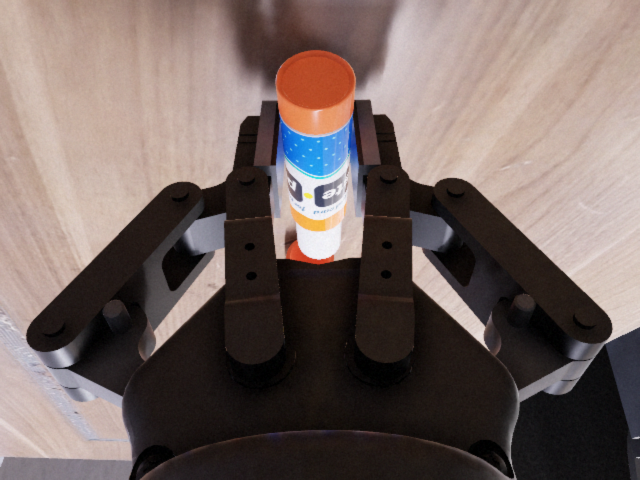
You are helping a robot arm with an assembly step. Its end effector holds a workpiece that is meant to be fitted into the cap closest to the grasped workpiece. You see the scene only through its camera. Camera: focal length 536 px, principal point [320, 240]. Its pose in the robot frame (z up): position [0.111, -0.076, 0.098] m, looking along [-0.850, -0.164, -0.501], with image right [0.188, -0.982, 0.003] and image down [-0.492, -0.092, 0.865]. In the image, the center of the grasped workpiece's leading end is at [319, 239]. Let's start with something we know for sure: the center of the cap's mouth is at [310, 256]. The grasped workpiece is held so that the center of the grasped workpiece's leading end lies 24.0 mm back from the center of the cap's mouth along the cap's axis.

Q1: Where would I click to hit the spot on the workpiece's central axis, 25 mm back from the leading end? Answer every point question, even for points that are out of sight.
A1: [318, 214]

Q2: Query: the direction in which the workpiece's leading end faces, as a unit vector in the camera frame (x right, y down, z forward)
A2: [0.01, 0.44, 0.90]

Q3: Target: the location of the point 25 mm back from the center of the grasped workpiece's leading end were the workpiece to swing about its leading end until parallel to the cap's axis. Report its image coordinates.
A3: [321, 211]

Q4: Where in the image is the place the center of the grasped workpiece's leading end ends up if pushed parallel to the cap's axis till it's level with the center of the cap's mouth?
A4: [316, 263]

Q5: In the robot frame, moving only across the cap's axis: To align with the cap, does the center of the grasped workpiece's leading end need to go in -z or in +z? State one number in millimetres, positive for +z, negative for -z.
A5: -3.8

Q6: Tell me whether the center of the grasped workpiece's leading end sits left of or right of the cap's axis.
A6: Right

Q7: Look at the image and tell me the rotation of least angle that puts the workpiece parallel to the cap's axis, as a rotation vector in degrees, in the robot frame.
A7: [-1, 4, -3]

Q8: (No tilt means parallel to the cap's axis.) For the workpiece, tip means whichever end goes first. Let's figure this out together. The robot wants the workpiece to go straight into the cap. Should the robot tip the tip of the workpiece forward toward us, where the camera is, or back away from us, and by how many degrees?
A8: Forward toward us, 4.2 degrees.

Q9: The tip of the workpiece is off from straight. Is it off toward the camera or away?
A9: away

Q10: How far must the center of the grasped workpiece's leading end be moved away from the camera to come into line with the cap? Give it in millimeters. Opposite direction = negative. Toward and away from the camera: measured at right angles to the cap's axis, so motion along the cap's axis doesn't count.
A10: 3.5

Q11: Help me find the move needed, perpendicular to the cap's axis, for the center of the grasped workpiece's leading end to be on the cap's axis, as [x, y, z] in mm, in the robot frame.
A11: [-0.5, 3.4, -3.8]

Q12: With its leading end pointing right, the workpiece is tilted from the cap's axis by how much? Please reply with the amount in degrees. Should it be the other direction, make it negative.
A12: 3.0
